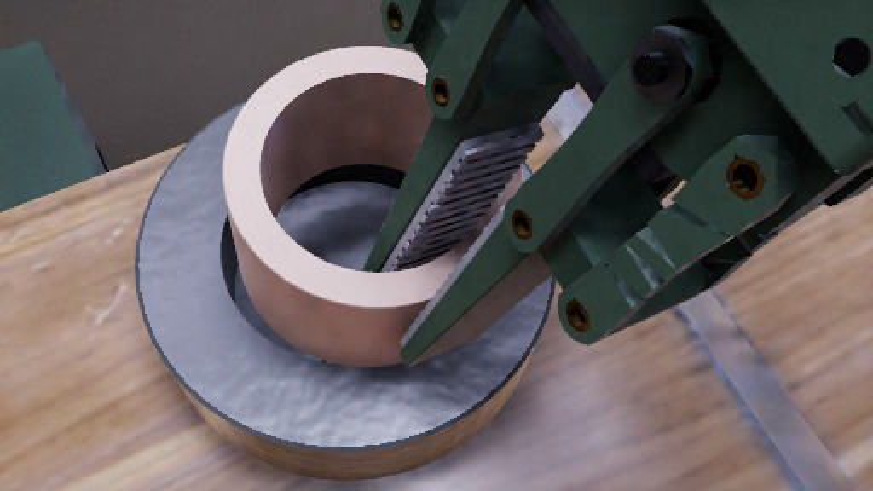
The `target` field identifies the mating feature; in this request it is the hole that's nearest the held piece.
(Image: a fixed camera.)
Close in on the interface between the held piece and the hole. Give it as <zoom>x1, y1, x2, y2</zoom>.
<zoom>190, 11, 670, 491</zoom>
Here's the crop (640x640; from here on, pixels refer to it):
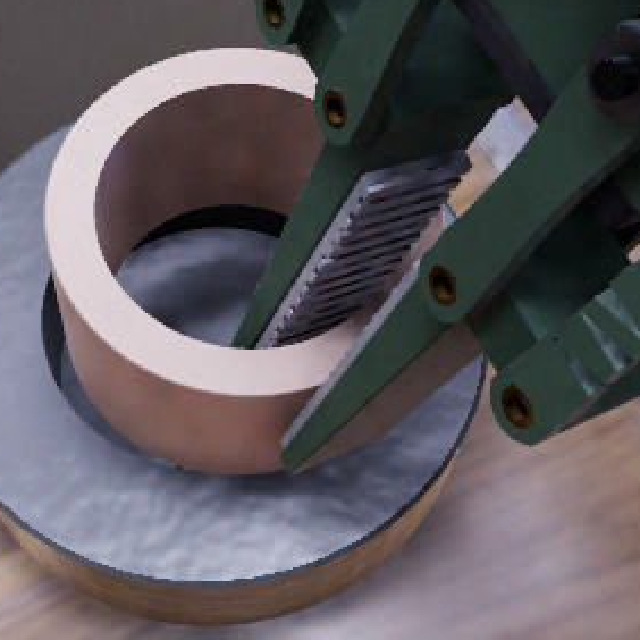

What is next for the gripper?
Tilt the held piece's upper end 4 degrees to the left and 2 degrees further from the camera, pivoting on its leading end. Move the held piece 5.3 mm to the left and 4.4 mm further from the camera. Then slide it straight in.
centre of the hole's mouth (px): [213, 308]
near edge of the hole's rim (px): [222, 470]
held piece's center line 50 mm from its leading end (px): [248, 209]
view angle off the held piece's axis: 25 degrees
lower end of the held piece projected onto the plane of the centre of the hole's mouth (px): [236, 323]
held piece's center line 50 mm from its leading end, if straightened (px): [231, 200]
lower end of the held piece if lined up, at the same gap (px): [212, 299]
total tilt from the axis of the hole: 4 degrees
